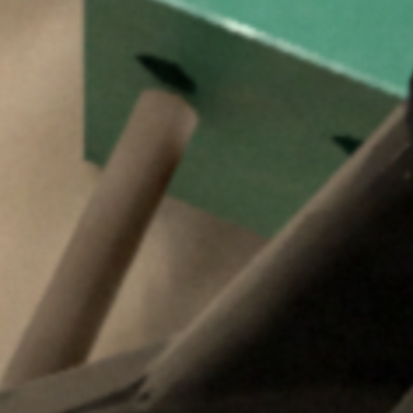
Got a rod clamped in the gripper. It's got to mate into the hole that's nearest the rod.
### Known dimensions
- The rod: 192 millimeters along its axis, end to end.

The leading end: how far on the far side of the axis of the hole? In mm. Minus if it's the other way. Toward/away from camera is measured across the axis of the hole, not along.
3.0
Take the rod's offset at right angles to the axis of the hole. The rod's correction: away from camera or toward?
Toward the camera.
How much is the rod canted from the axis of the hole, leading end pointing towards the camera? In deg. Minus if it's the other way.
-3
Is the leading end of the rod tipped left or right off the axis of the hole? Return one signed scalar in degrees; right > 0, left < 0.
-1
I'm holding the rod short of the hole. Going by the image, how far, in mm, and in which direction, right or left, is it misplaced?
1.7 mm, right
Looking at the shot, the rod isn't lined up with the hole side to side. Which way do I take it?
Left
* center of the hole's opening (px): (165, 71)
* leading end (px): (175, 105)
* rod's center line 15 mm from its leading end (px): (92, 277)
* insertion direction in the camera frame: [0.41, -0.75, 0.53]
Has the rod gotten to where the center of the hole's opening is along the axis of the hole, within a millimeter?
yes
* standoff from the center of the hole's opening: 0.6 mm
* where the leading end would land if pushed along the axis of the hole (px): (178, 98)
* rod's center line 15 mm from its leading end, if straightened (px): (88, 279)
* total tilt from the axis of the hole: 3 deg
